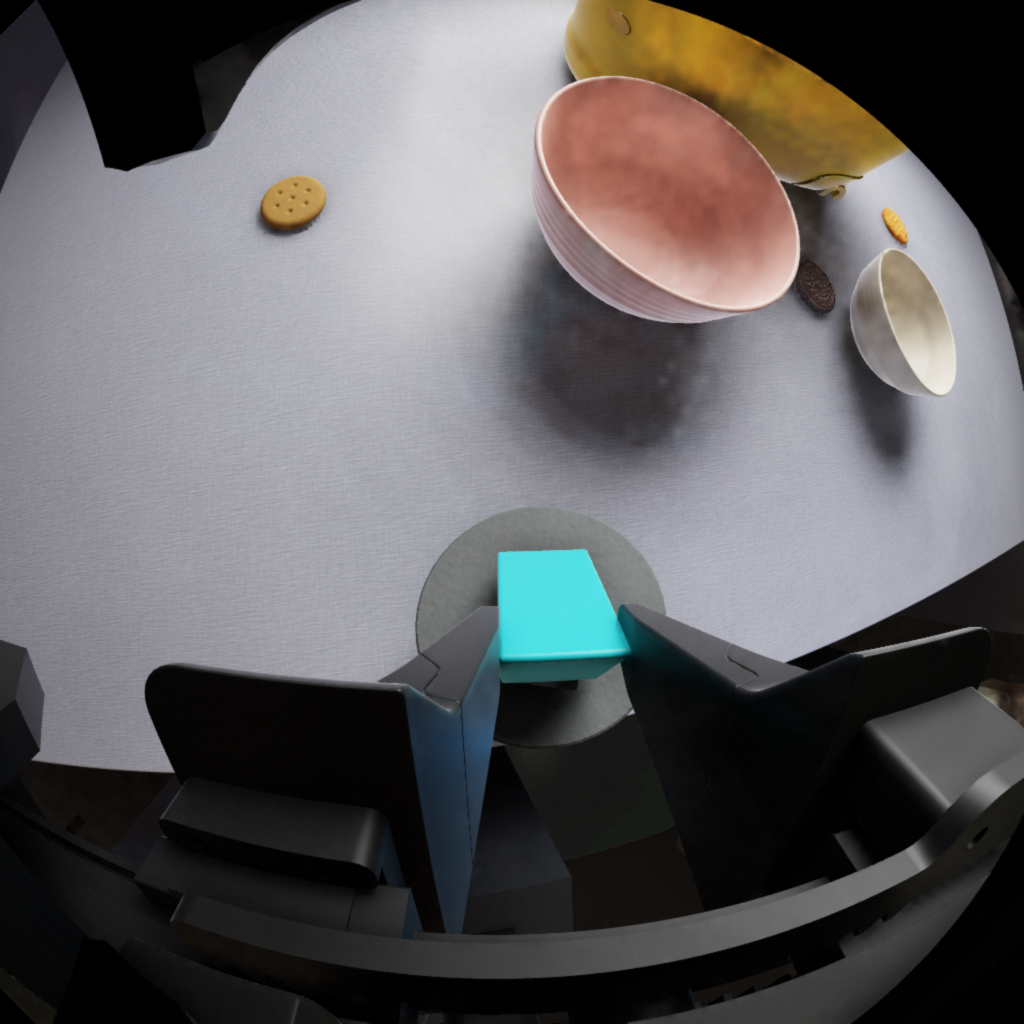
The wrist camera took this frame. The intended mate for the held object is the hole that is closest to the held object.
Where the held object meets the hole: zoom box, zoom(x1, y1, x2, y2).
zoom(390, 450, 680, 740)
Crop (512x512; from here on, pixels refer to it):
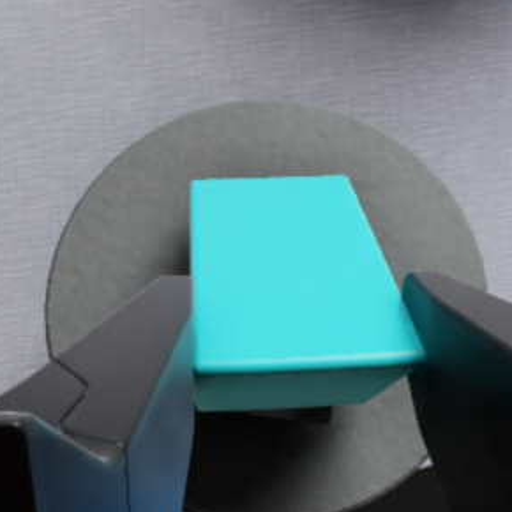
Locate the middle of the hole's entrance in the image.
(265, 299)
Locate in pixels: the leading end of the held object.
(275, 291)
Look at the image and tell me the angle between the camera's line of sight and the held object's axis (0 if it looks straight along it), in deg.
16.0°
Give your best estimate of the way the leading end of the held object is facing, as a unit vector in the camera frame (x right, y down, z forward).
[-0.01, 0.46, 0.89]
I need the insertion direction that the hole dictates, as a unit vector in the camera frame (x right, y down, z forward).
[0.07, 0.45, 0.89]
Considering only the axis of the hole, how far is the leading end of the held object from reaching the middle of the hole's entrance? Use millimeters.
Unclear from nearly end-on: probably 0 to 14 mm. A look from the side would help.
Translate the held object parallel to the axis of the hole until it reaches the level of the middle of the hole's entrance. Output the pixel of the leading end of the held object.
(276, 302)
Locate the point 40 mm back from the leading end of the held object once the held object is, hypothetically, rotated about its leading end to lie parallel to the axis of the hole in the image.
(273, 211)
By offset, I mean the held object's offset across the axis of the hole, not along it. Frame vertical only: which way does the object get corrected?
Toward the top
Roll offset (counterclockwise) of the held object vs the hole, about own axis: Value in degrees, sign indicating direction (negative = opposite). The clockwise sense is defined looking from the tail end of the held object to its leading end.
+11.7
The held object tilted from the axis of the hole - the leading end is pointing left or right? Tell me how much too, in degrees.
left, 4.8°
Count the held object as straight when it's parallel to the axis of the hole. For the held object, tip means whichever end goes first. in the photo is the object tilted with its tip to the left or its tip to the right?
left
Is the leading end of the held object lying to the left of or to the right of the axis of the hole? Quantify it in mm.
right, 1.9 mm
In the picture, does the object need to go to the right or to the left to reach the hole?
It needs to go to the left.
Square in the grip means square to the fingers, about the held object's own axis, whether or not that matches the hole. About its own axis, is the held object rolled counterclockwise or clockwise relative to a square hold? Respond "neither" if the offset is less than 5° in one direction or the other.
neither
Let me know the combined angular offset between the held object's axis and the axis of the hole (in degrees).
4.9°
